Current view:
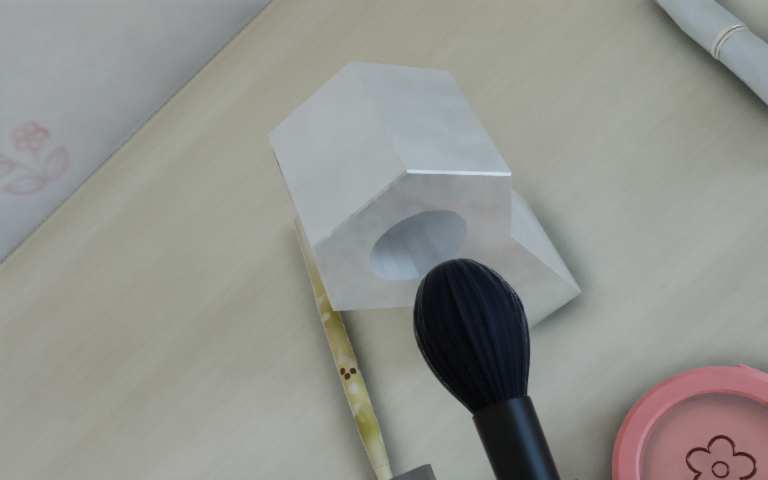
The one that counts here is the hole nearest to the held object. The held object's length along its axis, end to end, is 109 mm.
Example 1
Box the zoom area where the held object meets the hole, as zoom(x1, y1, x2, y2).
zoom(270, 30, 720, 480)
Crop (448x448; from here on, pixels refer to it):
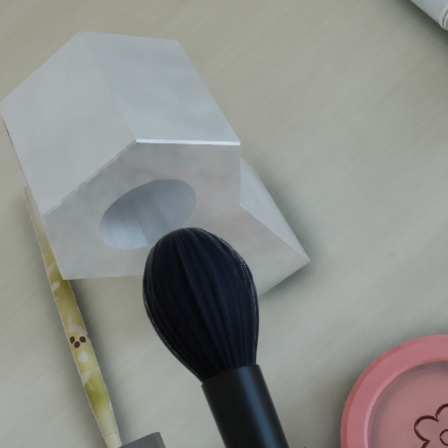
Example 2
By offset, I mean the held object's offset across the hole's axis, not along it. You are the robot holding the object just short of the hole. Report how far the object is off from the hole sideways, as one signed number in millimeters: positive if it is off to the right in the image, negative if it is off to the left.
+4.1 mm
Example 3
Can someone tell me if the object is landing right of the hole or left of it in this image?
It's landing right of it.
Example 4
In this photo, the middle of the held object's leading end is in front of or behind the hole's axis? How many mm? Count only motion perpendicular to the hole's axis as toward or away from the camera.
in front, 5.2 mm
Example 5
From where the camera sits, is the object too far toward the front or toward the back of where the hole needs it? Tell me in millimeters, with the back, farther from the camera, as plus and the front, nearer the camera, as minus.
-5.2 mm
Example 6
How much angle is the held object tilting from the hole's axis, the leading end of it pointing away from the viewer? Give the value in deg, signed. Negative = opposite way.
-11
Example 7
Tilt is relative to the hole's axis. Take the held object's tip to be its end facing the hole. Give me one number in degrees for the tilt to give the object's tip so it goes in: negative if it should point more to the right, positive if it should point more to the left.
+5°
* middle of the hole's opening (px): (148, 215)
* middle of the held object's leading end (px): (175, 233)
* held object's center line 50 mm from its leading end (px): (248, 424)
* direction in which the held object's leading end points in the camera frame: [-0.31, -0.86, 0.40]
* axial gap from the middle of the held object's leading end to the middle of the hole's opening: 12.0 mm
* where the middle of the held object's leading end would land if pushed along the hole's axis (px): (157, 198)
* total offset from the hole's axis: 6.6 mm
